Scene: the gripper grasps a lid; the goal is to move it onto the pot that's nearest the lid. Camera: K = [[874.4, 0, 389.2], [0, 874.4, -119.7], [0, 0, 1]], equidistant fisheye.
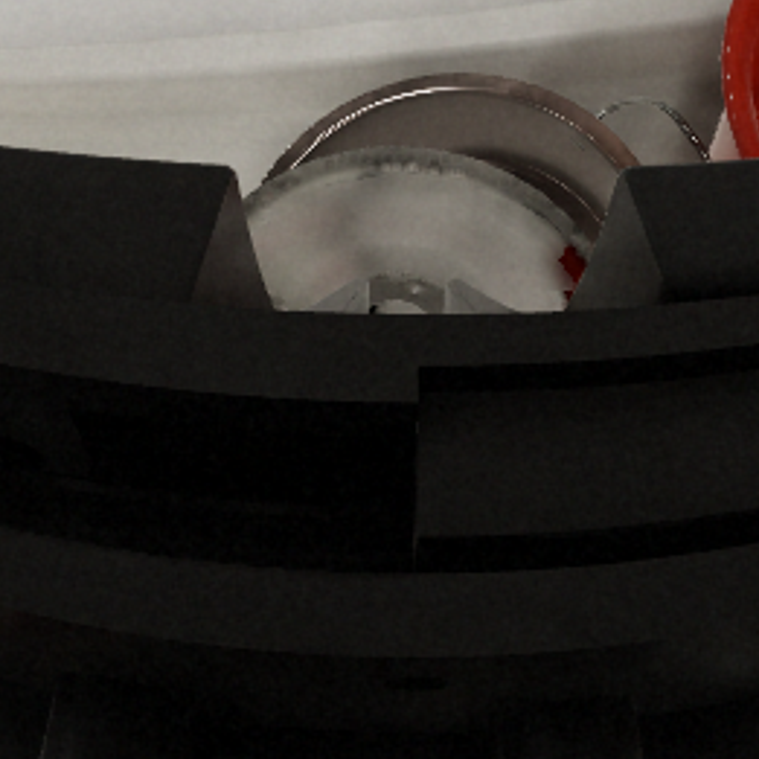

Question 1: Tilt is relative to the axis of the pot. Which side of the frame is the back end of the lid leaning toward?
Right
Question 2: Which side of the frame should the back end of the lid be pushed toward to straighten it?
Left
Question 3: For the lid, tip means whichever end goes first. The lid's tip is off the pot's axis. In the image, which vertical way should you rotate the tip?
Up
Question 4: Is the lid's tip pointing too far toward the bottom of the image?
Yes
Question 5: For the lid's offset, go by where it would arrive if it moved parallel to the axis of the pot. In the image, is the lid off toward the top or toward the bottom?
Bottom
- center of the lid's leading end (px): x=395, y=354
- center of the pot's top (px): x=444, y=272
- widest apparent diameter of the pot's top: 451 px
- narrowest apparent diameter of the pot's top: 417 px
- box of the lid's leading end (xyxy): [161, 148, 628, 583]
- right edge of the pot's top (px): x=674, y=248
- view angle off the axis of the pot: 16.1°
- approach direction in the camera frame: [0.19, 0.63, 0.75]
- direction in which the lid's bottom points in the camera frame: [0.01, 0.68, 0.73]
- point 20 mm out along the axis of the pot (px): x=431, y=248
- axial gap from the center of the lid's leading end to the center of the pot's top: 15.2 mm
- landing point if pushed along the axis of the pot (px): x=408, y=365
